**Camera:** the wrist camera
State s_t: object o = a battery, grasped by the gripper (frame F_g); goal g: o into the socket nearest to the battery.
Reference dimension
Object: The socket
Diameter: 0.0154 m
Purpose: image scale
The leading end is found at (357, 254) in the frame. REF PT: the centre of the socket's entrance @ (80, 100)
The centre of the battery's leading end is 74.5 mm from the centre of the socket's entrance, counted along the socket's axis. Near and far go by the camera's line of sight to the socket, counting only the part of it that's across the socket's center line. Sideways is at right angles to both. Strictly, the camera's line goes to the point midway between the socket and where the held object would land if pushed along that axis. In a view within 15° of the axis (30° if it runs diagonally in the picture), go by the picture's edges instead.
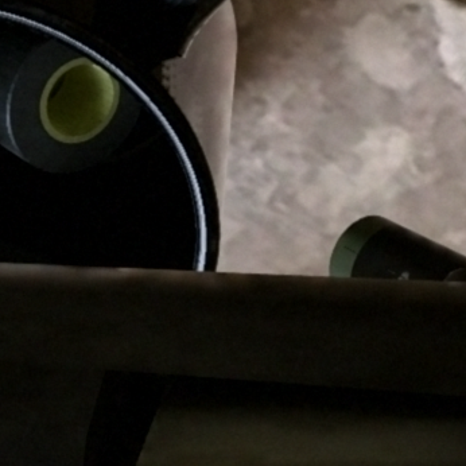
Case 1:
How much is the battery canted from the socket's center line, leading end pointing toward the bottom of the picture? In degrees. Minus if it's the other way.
1

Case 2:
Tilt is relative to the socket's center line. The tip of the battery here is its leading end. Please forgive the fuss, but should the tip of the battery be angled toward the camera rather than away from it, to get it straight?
Yes

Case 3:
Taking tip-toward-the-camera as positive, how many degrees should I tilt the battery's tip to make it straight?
9 degrees
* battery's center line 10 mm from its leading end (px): (400, 277)
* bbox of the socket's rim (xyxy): [46, 63, 113, 136]

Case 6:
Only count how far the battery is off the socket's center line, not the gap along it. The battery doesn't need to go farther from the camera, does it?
No, it doesn't.

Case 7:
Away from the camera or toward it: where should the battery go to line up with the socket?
Toward it
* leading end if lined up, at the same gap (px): (345, 248)
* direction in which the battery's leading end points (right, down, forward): [-0.65, -0.22, 0.73]
